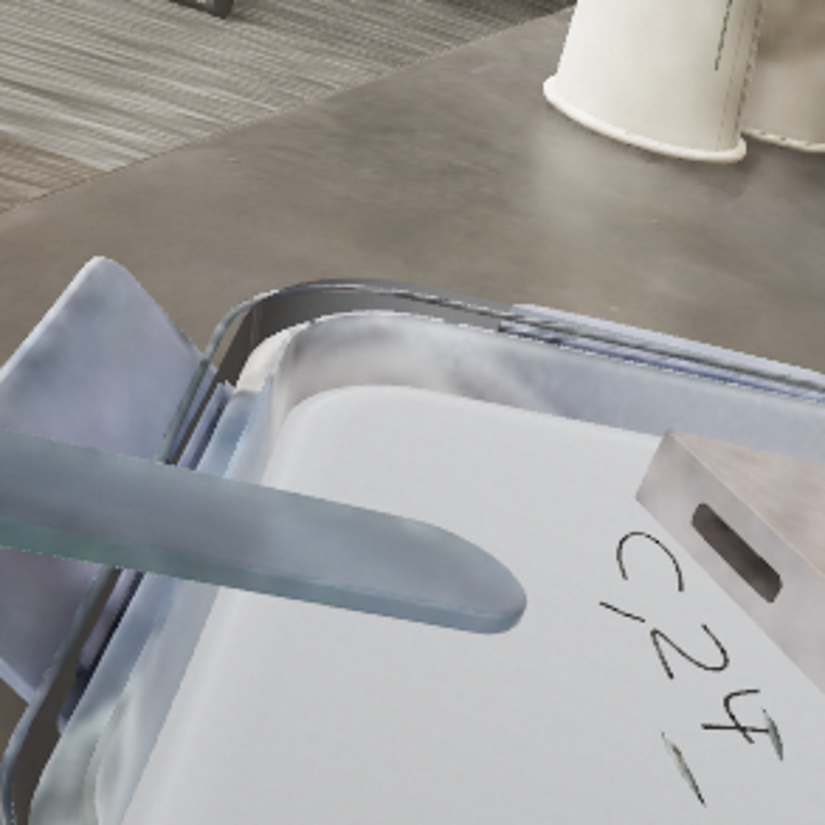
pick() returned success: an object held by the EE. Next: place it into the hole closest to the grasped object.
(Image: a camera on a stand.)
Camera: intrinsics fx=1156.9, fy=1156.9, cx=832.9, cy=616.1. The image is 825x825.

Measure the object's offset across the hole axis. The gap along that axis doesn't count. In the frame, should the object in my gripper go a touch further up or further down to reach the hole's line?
up
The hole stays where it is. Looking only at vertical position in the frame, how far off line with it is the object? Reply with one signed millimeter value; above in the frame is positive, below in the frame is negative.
-7.1 mm
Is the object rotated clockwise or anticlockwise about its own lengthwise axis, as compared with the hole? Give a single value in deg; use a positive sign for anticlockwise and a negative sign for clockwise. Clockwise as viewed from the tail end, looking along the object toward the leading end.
+1
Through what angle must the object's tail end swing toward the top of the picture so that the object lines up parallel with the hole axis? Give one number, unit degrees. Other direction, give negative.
-4
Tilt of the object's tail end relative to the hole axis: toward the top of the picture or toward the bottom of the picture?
Up
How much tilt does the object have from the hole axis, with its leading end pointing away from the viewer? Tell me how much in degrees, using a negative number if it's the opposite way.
-1
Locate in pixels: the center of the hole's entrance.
[735, 551]
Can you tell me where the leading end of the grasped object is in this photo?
[514, 588]
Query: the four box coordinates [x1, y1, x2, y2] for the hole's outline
[688, 498, 785, 607]
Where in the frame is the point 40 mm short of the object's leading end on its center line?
[87, 513]
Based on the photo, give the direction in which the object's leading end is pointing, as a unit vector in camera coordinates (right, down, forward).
[0.65, 0.13, 0.75]
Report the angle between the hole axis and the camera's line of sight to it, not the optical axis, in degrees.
46°
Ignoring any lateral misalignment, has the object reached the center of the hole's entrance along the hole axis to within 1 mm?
No
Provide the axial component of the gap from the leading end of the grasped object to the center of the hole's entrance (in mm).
31.6 mm
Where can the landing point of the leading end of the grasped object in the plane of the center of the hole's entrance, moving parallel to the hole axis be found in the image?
[730, 607]
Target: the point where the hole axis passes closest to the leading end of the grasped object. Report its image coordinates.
[520, 521]
